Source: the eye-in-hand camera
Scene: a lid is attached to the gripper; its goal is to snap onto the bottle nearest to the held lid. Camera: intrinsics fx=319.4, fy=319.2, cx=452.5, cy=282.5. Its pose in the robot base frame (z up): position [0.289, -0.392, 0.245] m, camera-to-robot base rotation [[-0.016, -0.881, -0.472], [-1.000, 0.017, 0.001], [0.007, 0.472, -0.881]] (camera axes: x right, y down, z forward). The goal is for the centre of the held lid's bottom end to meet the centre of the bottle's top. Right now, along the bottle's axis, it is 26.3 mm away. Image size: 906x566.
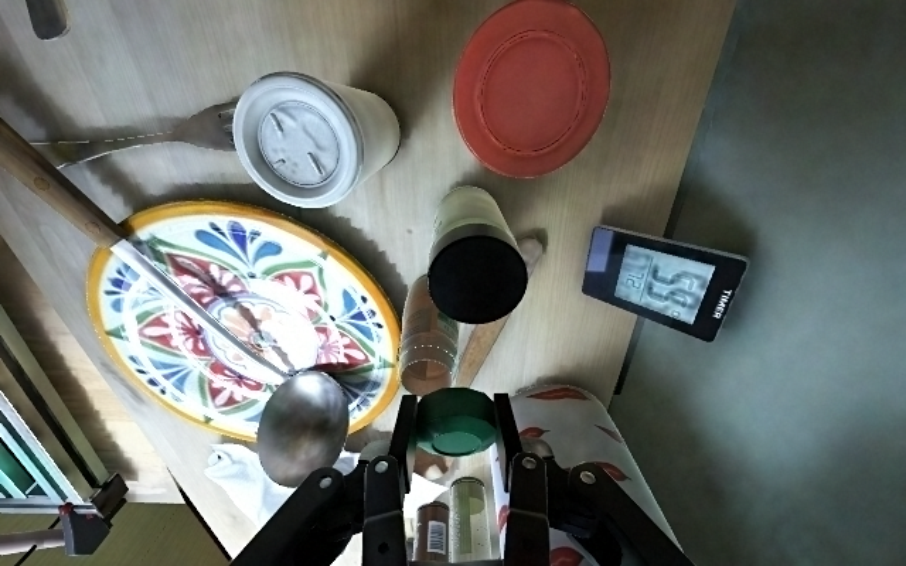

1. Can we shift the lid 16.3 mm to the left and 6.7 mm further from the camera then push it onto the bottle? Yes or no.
No. Tilt the lid's rear end 9.5° nearer to the camera, pivoting on its leading end. Then make that move, and slide it straight on.
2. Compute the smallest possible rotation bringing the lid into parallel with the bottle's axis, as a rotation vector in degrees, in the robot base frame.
[0, 10, 0]
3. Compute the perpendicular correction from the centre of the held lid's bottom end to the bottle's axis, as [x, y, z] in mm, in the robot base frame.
[-5.7, 16.7, 0.0]
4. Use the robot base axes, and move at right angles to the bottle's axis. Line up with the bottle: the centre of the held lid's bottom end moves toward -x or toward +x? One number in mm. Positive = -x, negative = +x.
5.7
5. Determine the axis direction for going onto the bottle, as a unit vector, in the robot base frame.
[0.00, 0.00, -1.00]
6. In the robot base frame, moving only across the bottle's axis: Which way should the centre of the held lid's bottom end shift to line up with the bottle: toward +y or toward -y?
+y
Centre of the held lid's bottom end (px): (455, 410)
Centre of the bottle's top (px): (426, 380)
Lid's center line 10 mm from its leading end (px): (455, 429)
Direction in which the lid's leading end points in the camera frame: [-0.02, -0.61, 0.79]
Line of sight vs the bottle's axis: 45.3°
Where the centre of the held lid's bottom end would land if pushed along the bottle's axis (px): (454, 373)
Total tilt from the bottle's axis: 9.6°
